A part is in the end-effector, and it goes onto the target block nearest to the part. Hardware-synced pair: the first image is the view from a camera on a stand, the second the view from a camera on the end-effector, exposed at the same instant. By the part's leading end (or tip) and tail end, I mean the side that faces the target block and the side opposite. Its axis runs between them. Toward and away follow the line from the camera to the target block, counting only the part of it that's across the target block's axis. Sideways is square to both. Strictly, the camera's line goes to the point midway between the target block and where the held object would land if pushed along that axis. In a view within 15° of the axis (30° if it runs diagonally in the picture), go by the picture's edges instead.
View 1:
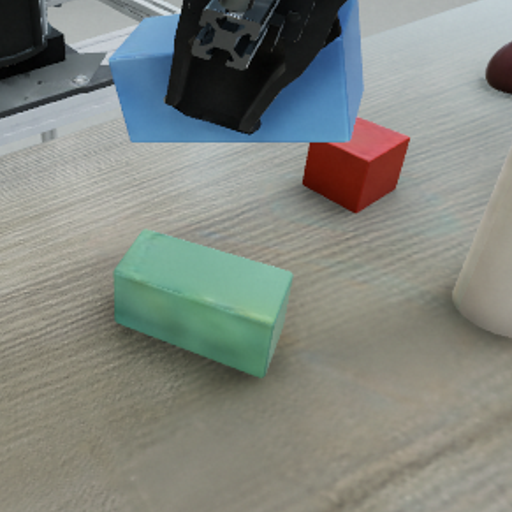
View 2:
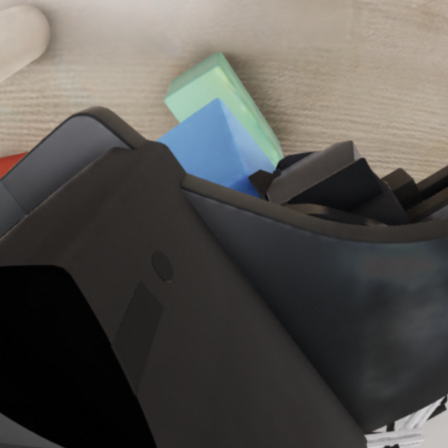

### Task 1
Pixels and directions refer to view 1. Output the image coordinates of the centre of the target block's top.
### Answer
[200, 270]
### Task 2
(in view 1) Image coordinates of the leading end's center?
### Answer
[241, 118]
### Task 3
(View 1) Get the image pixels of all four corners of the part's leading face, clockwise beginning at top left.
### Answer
[162, 97], [366, 89], [348, 147], [129, 143]
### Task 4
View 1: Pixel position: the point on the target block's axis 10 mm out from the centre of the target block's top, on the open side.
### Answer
[202, 250]
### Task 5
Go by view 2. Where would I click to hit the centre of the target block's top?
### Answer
[227, 135]
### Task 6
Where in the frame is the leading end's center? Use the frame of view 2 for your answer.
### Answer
[238, 198]
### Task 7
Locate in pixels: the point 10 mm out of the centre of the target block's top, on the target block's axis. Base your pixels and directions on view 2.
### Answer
[228, 144]
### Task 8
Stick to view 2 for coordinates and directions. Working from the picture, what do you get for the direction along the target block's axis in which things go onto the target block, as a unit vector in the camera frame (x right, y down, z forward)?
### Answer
[-0.04, -0.59, 0.80]
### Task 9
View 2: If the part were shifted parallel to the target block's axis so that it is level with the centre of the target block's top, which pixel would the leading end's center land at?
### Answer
[231, 106]
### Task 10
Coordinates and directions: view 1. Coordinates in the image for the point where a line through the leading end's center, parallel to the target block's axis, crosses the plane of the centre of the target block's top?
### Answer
[222, 295]
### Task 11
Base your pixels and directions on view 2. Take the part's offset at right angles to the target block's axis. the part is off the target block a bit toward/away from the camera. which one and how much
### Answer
toward, 13 mm
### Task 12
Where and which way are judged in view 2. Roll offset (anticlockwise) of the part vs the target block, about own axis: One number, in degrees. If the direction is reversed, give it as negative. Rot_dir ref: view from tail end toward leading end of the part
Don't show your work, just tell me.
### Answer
1
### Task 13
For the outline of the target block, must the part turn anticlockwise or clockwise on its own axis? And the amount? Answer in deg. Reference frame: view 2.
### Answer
clockwise, 1°
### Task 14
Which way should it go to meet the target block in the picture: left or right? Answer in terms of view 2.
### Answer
Left
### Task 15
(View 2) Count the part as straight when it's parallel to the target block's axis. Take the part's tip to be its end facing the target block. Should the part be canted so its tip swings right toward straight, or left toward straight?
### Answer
Right
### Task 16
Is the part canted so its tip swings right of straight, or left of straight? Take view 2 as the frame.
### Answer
Left
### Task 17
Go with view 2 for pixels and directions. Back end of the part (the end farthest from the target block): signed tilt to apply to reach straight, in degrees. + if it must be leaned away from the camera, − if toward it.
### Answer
-9°
